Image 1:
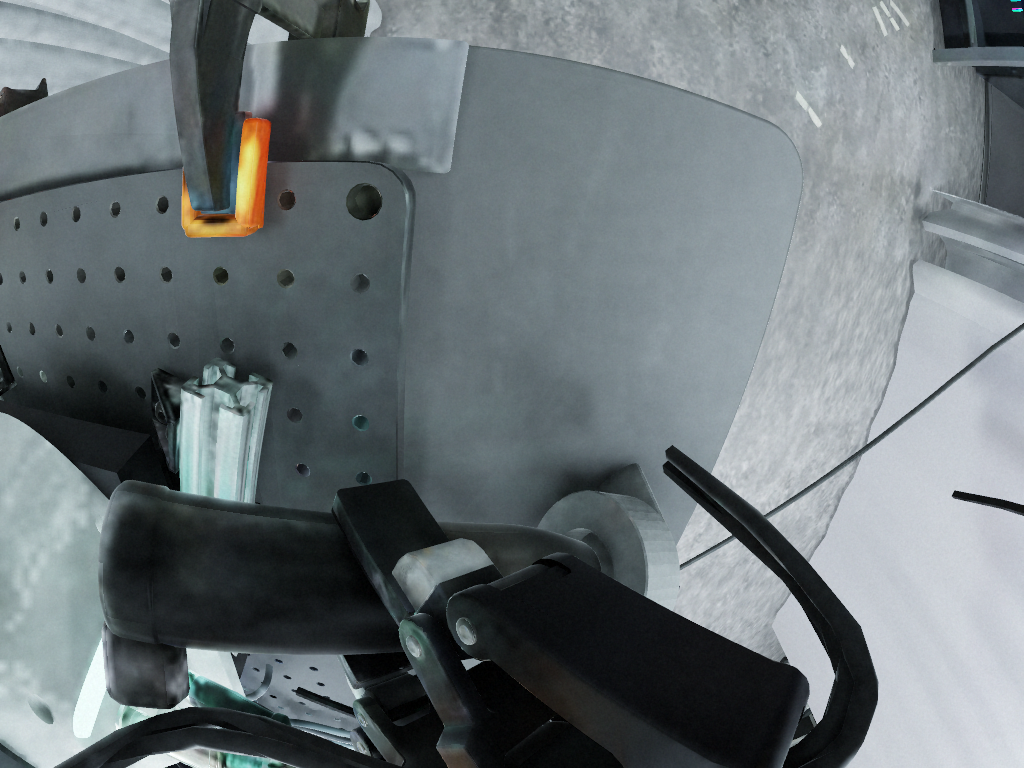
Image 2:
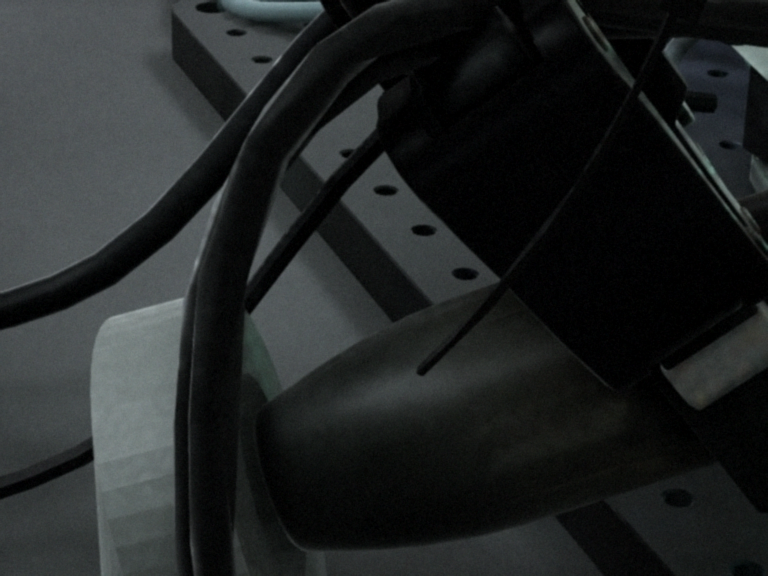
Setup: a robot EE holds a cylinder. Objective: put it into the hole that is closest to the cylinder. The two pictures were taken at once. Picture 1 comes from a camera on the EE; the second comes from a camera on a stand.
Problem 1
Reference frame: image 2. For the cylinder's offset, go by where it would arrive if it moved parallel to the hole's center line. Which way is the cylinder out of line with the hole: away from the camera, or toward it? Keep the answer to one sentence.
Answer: It is out of line toward the camera.
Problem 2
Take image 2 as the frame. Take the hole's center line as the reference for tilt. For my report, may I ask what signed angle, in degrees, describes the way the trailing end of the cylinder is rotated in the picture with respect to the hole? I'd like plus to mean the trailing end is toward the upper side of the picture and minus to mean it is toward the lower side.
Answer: +4°
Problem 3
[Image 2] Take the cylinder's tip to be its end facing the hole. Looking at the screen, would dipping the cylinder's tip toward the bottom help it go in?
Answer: No
